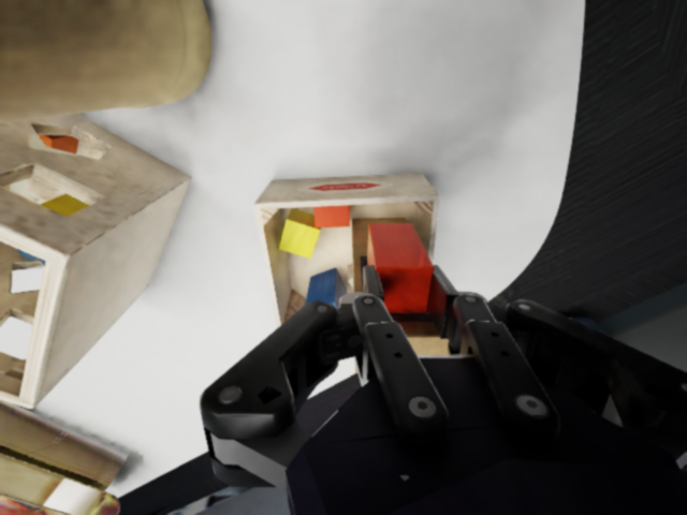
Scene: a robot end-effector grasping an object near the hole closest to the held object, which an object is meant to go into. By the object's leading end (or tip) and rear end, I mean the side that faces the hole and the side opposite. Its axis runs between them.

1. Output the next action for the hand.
Shift the object 1.8 mm away from the viewer. Then push it straight in.
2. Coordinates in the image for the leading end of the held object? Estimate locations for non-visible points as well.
[393, 284]
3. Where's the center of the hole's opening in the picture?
[392, 283]
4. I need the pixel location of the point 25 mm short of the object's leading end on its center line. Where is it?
[396, 247]
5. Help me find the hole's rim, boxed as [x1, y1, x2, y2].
[364, 259, 428, 315]
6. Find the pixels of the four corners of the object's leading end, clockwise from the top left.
[367, 261], [408, 261], [427, 314], [373, 313]
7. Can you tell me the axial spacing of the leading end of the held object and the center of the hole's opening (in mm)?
0.7 mm
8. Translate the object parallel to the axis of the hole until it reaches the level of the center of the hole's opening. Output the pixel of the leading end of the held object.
[393, 285]
